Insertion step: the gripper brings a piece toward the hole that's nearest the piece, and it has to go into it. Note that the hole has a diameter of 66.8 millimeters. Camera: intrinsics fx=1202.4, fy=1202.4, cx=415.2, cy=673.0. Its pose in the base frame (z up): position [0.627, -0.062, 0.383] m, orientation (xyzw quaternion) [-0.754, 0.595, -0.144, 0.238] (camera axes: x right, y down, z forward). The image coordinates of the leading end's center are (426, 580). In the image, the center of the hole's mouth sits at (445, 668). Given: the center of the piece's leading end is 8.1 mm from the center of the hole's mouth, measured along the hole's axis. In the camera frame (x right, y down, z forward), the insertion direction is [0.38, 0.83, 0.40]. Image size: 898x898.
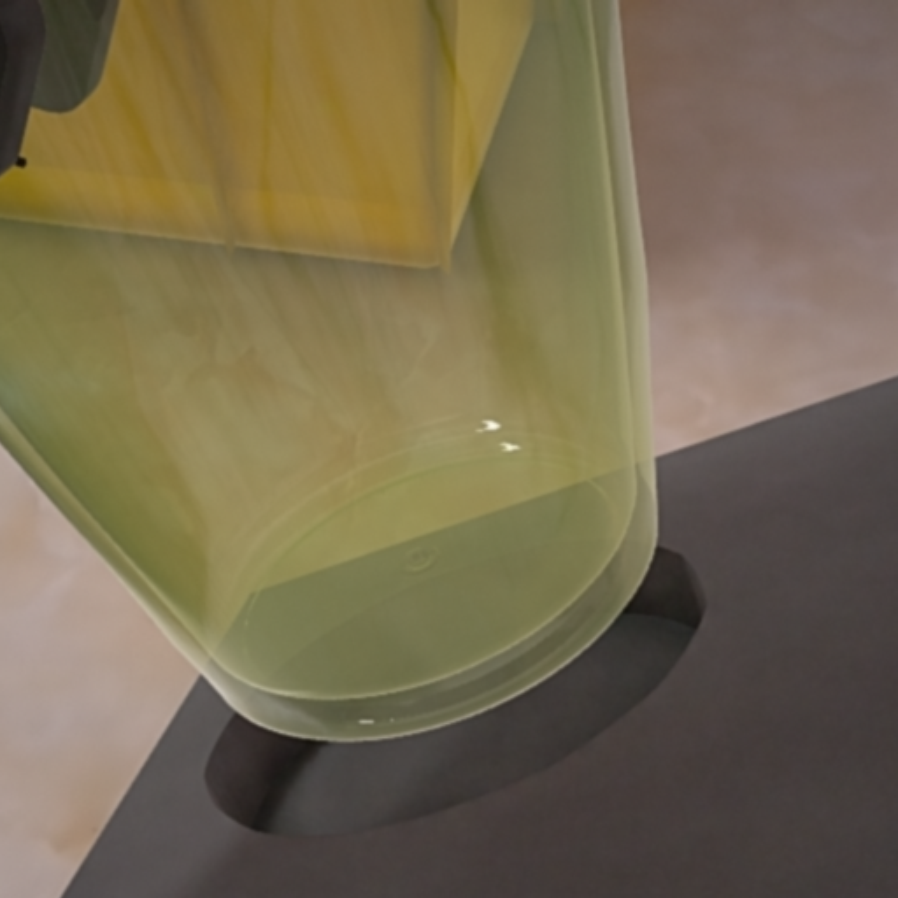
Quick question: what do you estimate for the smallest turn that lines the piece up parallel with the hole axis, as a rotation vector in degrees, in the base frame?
[-8, 11, -2]
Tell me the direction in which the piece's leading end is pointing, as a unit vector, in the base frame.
[-0.22, -0.33, -0.92]
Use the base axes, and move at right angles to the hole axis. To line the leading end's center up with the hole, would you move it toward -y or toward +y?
-y
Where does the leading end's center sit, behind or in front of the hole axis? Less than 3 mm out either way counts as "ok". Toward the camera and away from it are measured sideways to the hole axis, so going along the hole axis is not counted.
Behind
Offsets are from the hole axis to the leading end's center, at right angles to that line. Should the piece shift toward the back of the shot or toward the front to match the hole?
Toward the front
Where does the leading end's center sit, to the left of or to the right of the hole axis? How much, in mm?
2.3 mm right
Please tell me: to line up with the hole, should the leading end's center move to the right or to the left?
Left
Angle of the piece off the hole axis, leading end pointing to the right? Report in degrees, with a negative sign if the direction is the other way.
-1
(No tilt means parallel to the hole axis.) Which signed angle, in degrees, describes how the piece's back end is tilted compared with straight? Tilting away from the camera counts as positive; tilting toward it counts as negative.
-14°
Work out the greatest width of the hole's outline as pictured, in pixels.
535
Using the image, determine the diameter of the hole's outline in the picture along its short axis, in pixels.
221
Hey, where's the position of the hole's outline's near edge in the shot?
(497, 791)
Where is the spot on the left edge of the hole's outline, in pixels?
(205, 774)
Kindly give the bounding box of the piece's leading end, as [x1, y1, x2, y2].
[213, 446, 657, 749]
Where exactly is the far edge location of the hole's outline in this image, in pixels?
(411, 586)
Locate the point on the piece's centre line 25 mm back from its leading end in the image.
(359, 419)
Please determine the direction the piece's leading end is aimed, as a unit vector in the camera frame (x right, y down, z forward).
[0.33, 0.73, 0.60]
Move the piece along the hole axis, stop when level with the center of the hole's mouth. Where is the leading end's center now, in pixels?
(448, 631)
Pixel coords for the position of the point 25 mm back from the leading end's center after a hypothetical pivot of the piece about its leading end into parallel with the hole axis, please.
(350, 406)
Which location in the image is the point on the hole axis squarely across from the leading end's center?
(421, 614)
